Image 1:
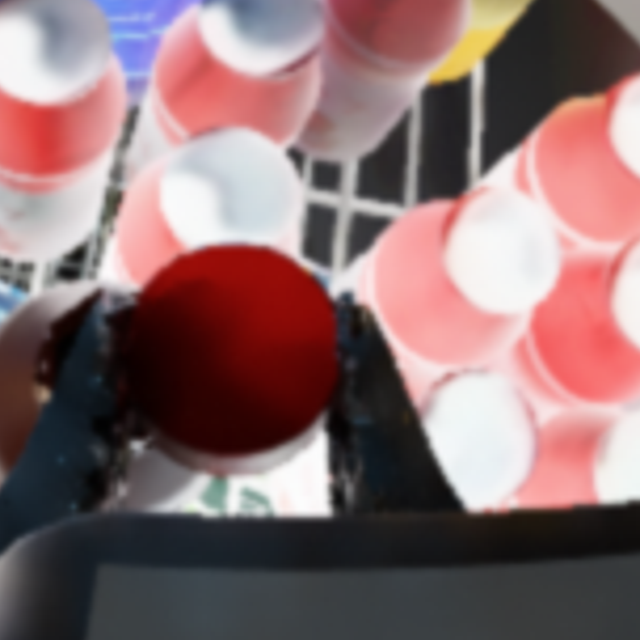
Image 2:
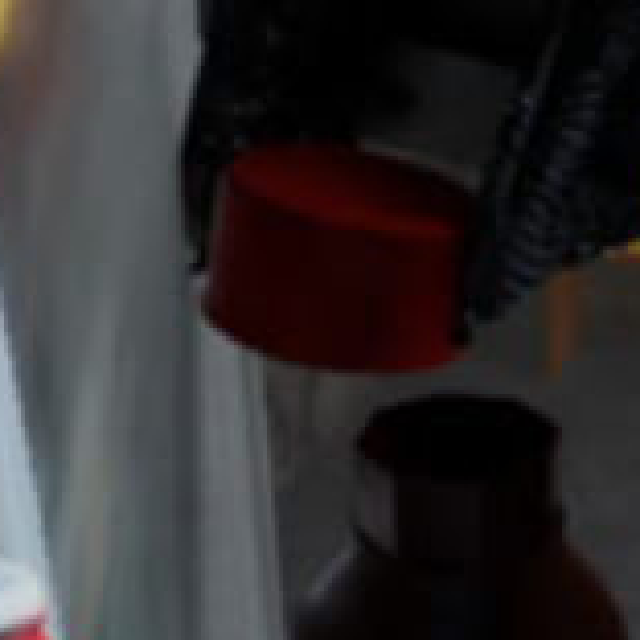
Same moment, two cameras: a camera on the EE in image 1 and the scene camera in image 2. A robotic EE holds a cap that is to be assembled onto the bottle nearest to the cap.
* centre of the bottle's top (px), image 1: (121,362)
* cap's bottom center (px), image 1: (232,370)
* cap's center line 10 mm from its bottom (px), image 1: (233,355)
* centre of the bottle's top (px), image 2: (459,436)
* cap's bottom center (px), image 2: (338,313)
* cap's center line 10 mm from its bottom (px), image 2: (350,233)
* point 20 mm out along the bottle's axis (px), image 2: (458,276)
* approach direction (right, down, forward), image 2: [-0.05, 0.91, 0.42]
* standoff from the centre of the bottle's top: 13.5 mm
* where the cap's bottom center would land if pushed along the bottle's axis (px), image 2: (344,417)
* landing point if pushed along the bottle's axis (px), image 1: (214,387)

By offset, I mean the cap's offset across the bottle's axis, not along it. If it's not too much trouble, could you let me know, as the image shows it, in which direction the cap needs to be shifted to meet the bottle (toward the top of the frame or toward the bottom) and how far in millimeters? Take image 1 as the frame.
Toward the top of the frame, 3.3 mm

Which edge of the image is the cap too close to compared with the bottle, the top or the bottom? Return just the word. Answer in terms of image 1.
bottom

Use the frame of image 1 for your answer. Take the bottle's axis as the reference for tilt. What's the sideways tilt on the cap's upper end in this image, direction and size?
Left, 11°

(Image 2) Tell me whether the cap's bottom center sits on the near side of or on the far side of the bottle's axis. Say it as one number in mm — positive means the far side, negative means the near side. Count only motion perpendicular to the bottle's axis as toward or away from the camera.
+6.1

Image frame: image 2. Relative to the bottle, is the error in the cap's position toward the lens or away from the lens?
Away from the lens
